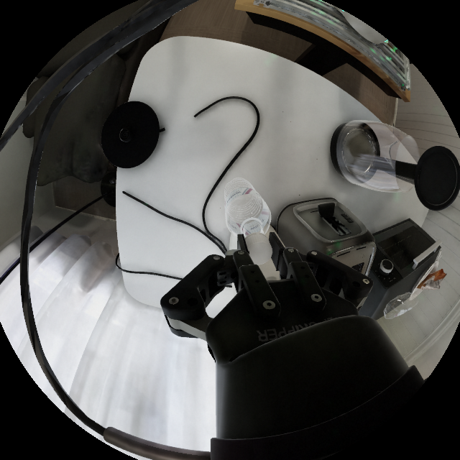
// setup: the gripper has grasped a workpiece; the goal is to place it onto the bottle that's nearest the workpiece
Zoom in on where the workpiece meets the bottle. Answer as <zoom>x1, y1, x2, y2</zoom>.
<zoom>210, 190, 310, 290</zoom>
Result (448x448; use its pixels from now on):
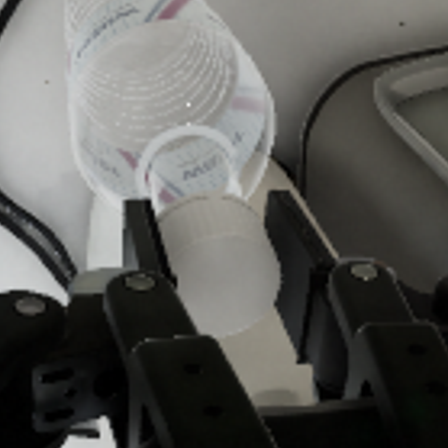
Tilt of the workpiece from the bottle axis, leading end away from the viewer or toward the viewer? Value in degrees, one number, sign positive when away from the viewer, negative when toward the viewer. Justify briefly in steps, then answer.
If it were straight, the workpiece would be seen about 34° from end-on
It's seen about 34° from end-on
Its tail end leans 34 - 34 = 0°
Answer: 0
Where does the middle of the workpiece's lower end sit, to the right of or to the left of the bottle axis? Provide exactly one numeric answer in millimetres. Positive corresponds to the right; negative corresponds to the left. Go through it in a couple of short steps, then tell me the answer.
Leading end at (205, 243), bottle at (199, 205)
Gap along the axis ≈ 19.2 mm
Pushed straight on, it lands at (191, 202)
Its miss has a component of 6.5 px to the left
Scale that way ≈ 4.0 px/mm
Offset = 6.5 / 4.0 = 1.6 mm
Answer: -1.6
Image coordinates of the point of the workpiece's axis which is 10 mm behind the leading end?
(213, 268)
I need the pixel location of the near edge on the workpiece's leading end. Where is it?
(188, 194)
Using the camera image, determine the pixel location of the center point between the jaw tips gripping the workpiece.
(205, 235)
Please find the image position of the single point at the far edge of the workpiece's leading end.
(220, 289)
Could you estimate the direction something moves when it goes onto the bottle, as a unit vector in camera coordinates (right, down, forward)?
[-0.05, -0.47, 0.88]
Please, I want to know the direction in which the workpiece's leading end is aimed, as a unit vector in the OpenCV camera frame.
[-0.05, -0.46, 0.89]
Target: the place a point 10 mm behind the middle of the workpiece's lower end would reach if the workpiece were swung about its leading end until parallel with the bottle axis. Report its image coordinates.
(213, 268)
